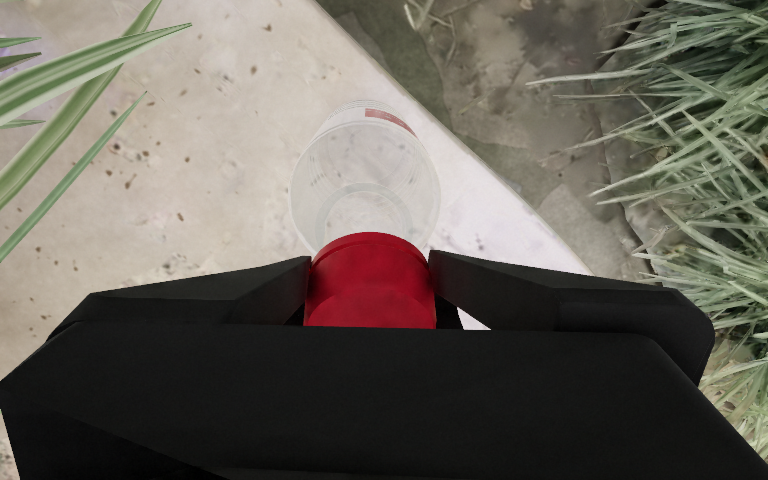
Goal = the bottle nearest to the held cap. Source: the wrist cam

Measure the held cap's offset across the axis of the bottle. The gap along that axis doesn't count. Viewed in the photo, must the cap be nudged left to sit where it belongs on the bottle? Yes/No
Yes

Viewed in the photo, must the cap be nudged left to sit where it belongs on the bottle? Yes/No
Yes

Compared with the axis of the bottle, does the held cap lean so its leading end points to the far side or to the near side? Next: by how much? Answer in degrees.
near side, 21°

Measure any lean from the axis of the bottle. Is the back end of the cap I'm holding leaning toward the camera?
No.

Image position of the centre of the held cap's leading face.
[369, 278]

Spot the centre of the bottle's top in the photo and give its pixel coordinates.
[363, 247]

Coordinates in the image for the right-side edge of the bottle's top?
[405, 247]

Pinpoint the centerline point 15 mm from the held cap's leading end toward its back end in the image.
[370, 322]

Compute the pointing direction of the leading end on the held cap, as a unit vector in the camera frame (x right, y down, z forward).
[-0.03, -0.64, 0.76]

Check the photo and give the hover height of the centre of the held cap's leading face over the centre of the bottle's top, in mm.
23.8 mm

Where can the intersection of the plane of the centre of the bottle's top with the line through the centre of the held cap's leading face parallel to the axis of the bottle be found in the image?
[369, 247]

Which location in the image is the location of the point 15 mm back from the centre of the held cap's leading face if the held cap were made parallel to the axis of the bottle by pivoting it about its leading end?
[369, 304]

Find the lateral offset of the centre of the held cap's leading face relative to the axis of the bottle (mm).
1.6 mm
